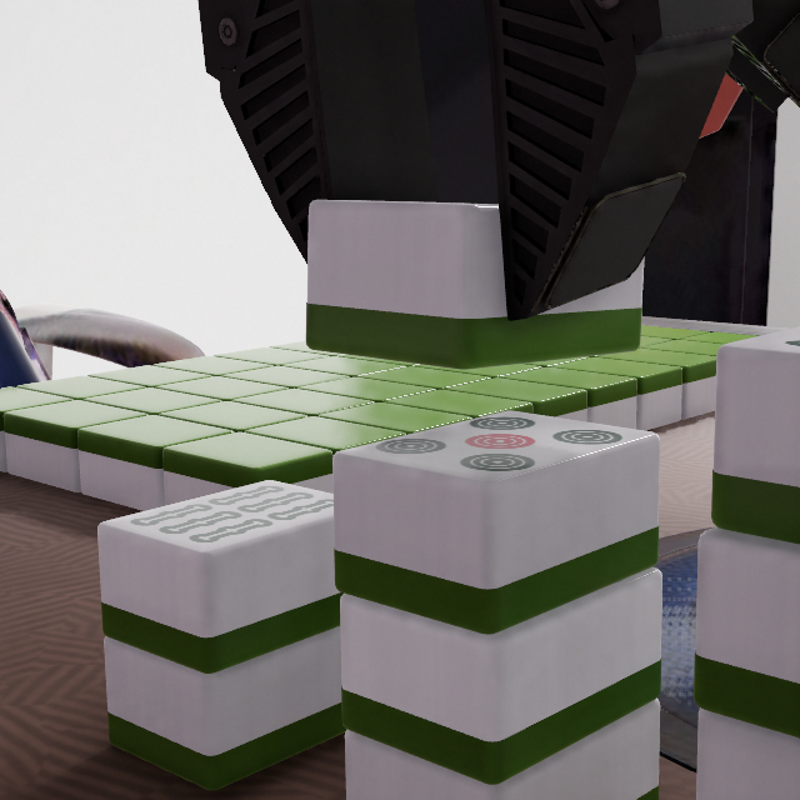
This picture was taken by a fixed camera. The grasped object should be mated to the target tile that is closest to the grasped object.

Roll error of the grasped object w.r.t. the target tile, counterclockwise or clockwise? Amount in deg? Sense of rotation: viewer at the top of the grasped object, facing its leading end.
0°
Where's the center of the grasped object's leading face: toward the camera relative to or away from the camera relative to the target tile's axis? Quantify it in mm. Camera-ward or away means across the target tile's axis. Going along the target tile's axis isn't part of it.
1.0 mm toward
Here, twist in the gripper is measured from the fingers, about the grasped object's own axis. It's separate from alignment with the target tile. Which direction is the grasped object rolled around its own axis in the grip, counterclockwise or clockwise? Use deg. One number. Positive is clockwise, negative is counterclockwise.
-1
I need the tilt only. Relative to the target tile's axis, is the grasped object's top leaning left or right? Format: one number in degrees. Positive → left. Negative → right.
-2
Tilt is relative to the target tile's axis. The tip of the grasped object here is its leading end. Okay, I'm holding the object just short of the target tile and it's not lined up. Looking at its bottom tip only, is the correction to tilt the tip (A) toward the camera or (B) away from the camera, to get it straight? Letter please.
B
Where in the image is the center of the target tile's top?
(500, 441)
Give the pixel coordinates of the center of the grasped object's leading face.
(476, 351)
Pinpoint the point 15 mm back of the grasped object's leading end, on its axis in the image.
(480, 263)
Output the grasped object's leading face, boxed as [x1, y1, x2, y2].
[299, 335, 645, 372]
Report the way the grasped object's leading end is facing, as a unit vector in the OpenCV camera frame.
[-0.03, 0.99, 0.14]
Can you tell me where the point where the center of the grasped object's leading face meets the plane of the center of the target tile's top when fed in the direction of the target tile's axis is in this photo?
(477, 442)
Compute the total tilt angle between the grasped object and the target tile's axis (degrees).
4
